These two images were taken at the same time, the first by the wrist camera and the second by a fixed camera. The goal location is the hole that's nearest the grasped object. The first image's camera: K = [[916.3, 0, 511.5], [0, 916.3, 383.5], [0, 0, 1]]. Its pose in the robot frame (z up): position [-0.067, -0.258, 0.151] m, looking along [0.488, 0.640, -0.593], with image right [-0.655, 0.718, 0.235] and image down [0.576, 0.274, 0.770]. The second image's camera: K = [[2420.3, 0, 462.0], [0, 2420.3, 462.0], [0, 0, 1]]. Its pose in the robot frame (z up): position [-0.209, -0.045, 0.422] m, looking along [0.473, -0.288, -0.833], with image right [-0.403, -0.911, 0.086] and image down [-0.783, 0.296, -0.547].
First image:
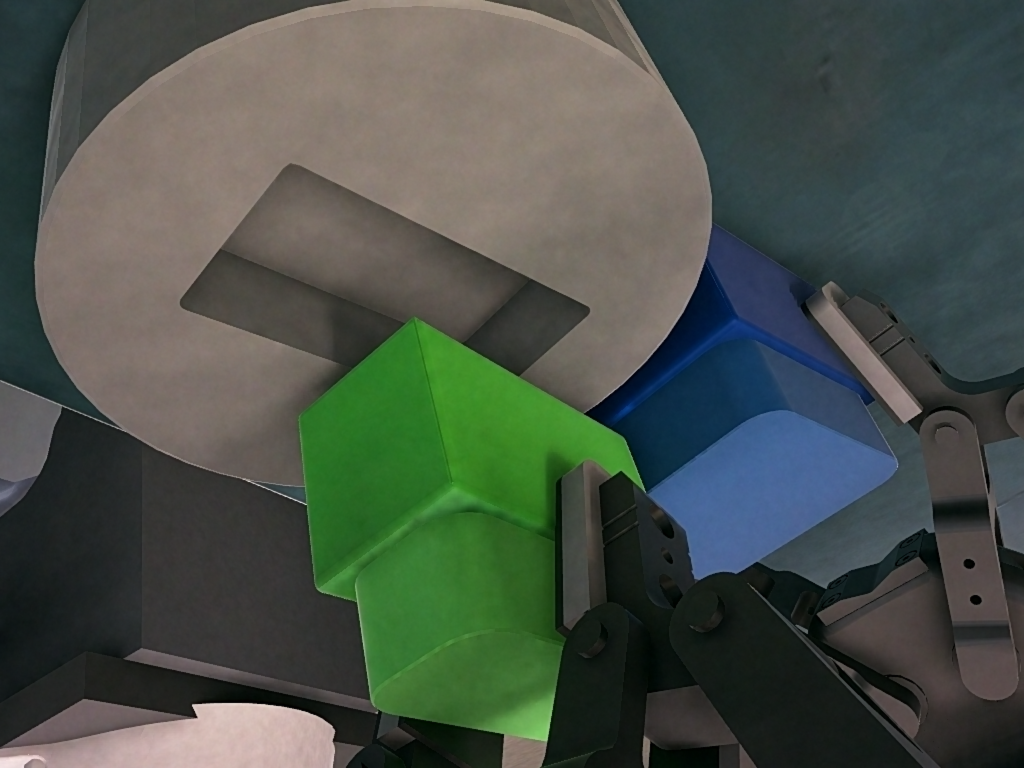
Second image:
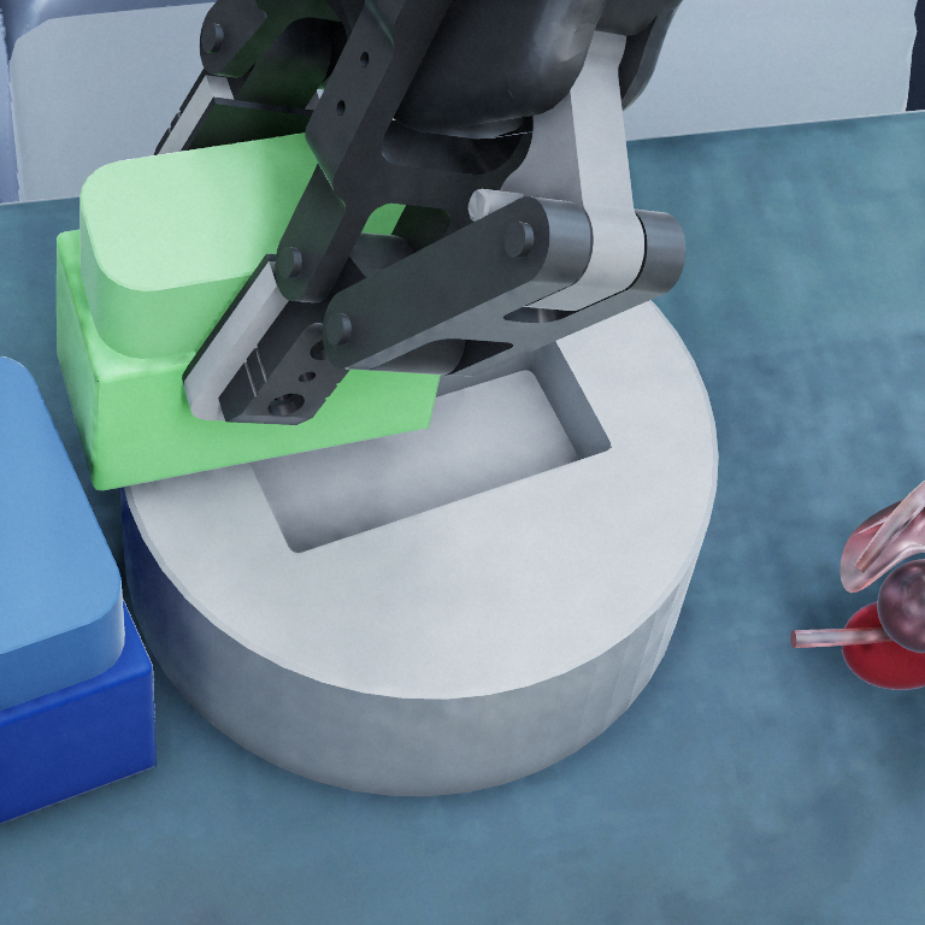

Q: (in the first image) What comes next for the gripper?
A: Swing the grasped object's rear end 3° farther from the camera, pivoting on its leading end. Twist it 7° counterclockwise, as seen from its rear end. Move the grasped object 7.8 mm left and 33.2 mm closer to the camera. Then slide it straight in.
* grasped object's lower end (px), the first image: [473, 427]
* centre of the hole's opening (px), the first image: [401, 308]
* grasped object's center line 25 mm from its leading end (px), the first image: [501, 531]
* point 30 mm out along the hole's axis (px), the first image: [432, 447]
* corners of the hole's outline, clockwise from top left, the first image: [288, 158], [594, 309], [478, 411], [174, 307]
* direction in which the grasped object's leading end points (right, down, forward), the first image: [-0.23, -0.74, 0.63]
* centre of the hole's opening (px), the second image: [420, 429]
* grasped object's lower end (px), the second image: [243, 390]
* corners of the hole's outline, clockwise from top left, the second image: [225, 410], [540, 313], [615, 449], [292, 555]
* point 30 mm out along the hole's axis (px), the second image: [432, 336]
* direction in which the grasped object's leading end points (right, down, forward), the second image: [-0.13, 0.53, 0.84]
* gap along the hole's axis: 5.5 mm
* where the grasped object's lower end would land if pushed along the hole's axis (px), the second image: [243, 407]
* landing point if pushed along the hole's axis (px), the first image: [468, 405]
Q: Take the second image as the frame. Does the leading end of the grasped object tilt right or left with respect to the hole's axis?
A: left
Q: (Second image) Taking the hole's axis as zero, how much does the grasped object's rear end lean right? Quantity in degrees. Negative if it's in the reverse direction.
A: 3
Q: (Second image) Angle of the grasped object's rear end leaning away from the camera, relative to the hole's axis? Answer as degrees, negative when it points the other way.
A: -1
